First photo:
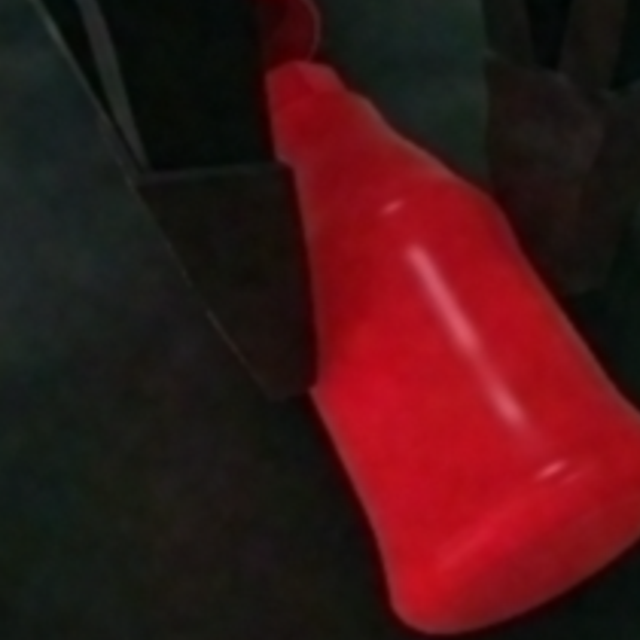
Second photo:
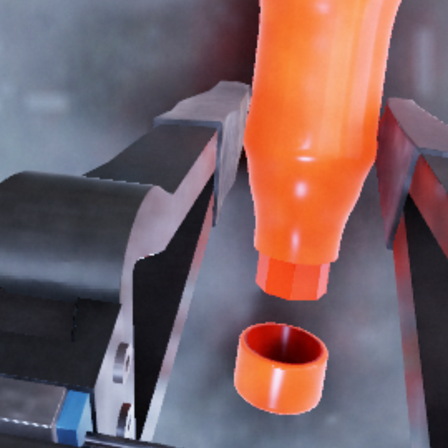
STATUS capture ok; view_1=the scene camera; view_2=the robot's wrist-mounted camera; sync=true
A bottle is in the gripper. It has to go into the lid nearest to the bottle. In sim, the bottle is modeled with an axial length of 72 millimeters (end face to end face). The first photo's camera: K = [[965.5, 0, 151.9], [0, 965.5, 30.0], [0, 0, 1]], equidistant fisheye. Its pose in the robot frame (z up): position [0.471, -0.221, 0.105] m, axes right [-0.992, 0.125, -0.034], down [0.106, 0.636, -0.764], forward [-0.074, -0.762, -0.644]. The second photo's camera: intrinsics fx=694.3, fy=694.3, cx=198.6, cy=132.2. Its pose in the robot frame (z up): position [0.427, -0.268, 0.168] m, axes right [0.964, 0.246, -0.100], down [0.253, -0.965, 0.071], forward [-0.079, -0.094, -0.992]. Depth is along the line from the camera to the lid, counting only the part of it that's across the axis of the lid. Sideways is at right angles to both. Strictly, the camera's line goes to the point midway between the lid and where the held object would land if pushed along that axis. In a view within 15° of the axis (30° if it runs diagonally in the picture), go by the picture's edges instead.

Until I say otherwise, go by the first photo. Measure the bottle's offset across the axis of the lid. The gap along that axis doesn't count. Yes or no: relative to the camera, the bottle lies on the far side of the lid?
Yes
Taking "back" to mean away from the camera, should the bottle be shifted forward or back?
forward
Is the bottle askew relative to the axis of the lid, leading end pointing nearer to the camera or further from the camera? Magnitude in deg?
Nearer, 2°
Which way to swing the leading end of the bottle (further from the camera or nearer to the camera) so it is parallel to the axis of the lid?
Further
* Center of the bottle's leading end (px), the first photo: [289, 106]
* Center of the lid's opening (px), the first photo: [257, 43]
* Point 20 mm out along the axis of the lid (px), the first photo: [306, 125]
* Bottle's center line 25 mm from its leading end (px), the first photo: [364, 232]
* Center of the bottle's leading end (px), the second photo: [290, 287]
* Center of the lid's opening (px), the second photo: [283, 343]
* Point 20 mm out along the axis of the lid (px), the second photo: [296, 261]
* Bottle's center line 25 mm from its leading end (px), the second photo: [304, 181]
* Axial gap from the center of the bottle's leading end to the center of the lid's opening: 12.9 mm
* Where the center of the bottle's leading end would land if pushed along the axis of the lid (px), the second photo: [282, 338]
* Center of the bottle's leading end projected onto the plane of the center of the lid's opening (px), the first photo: [258, 55]
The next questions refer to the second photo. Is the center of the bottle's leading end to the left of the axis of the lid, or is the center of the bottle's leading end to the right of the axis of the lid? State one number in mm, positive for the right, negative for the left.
-0.4
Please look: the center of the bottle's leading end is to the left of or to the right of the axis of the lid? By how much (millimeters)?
Left, 0.4 mm
